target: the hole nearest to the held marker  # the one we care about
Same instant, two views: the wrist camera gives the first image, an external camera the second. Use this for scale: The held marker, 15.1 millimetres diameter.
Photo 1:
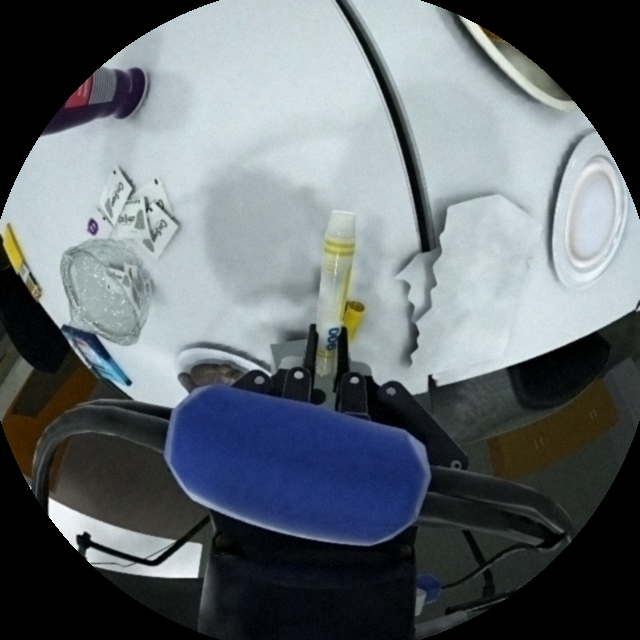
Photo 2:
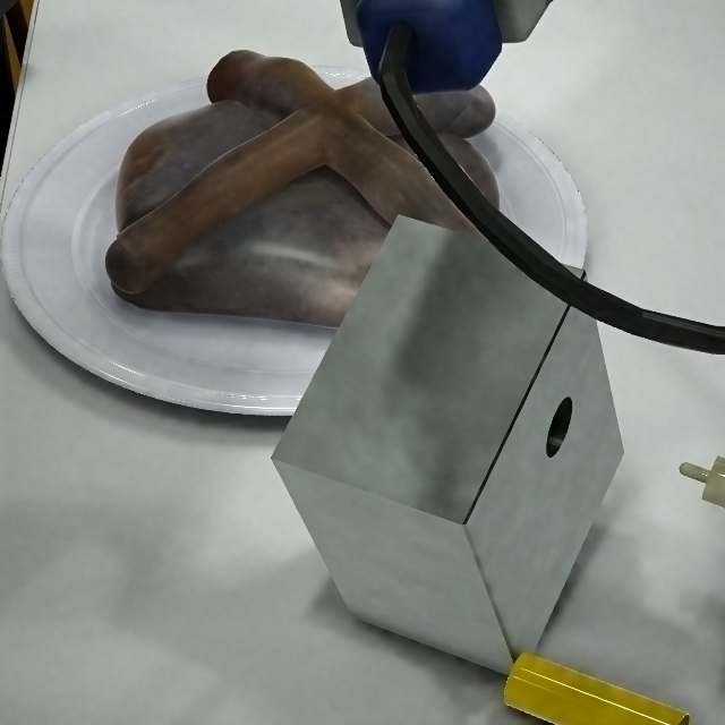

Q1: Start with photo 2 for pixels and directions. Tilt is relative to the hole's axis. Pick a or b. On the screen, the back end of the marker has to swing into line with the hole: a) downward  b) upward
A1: b
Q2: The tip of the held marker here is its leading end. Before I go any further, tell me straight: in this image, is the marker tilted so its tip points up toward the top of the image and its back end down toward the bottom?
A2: Yes
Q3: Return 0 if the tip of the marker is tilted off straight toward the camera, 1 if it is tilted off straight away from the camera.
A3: 0
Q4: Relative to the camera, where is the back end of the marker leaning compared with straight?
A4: Away from the camera
